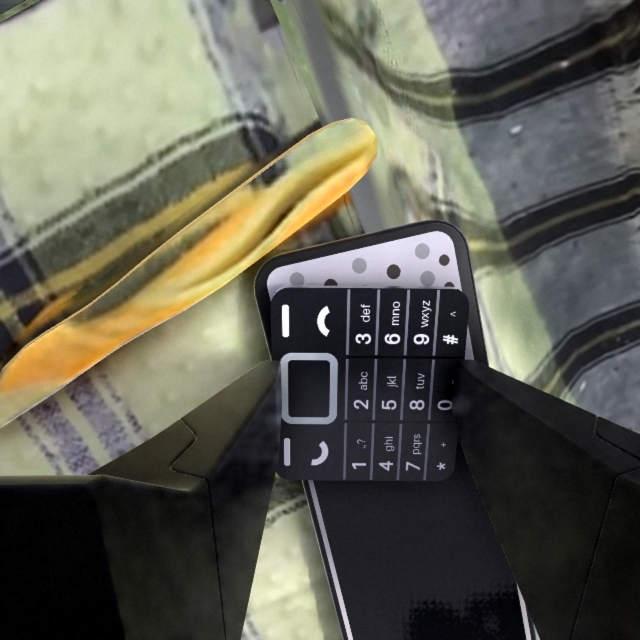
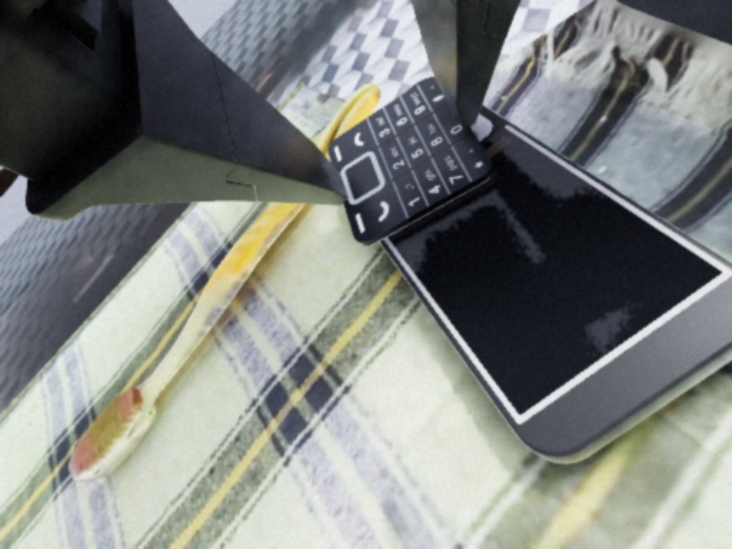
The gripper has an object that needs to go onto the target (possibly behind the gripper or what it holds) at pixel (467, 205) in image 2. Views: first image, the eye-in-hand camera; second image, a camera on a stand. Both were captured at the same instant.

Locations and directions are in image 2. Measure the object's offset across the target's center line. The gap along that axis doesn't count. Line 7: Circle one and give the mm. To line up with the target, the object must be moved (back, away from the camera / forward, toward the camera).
Forward, toward the camera, 26.8 mm

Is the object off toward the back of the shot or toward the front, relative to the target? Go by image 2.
Toward the back

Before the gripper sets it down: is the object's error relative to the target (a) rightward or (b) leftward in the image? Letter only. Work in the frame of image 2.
b

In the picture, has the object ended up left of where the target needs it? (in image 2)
Yes

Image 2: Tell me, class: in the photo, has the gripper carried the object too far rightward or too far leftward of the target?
It has carried it too far leftward.

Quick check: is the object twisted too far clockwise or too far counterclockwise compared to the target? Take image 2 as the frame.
clockwise

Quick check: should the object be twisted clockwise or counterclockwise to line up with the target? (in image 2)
counterclockwise

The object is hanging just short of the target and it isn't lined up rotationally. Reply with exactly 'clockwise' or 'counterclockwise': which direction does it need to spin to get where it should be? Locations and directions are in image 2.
counterclockwise

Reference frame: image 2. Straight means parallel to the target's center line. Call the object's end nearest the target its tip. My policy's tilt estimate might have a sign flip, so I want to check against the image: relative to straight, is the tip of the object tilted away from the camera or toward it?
The tip is tilted away from the camera.

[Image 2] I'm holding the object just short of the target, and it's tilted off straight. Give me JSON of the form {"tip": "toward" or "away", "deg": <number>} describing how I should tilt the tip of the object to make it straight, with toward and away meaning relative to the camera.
{"tip": "toward", "deg": 5}
